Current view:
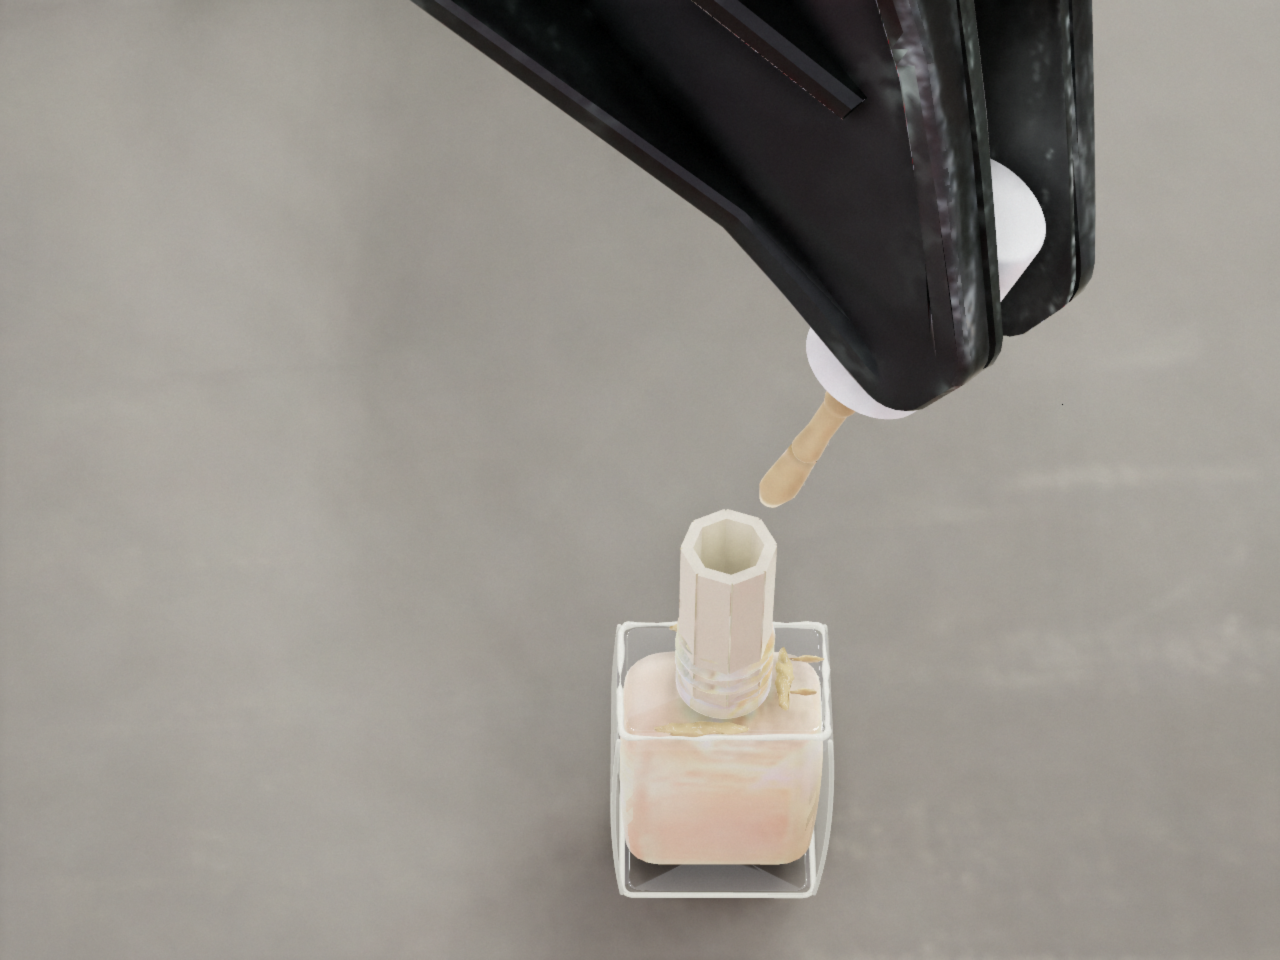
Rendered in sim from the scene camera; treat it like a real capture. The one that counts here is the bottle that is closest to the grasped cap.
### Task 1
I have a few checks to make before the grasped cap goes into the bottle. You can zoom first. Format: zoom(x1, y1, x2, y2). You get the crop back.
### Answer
zoom(660, 320, 940, 600)
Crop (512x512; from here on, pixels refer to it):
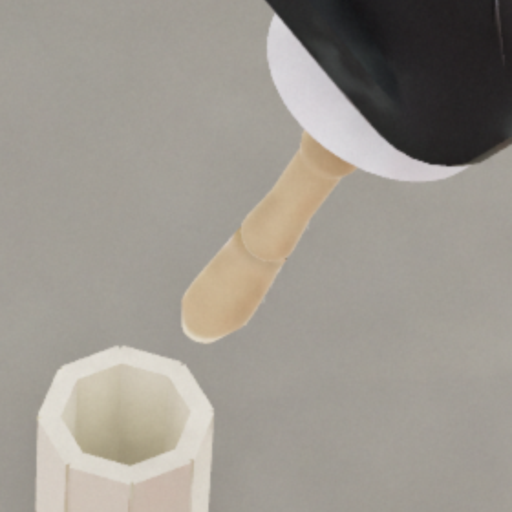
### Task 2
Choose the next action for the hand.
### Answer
Swing the grasped cap's upper end 22 degrees to the left, pivoting on its bottom. Move the grasped cap 4.4 mm to the left and 3.8 mm toward the viewer. Then slide it straight in.
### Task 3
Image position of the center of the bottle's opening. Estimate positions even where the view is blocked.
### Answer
(125, 414)
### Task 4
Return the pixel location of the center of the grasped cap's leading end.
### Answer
(199, 331)
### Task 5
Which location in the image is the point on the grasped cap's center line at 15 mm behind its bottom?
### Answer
(296, 195)
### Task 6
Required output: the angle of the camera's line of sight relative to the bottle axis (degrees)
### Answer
38 degrees
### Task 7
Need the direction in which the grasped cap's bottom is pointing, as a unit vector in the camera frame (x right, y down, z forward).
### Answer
[-0.37, 0.56, 0.74]
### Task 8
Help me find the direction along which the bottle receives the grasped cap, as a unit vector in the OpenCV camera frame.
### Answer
[0.00, 0.63, 0.77]
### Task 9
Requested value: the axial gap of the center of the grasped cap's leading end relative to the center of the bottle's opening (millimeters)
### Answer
4.1 mm
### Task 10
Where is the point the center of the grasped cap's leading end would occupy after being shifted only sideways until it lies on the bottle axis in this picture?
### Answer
(127, 374)
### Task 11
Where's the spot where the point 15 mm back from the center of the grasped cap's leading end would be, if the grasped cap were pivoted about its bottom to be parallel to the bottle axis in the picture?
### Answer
(208, 177)
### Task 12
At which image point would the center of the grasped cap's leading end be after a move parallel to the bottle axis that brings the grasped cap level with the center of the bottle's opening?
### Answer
(197, 370)
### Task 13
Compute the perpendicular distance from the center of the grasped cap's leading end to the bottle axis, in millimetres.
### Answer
5.9 mm
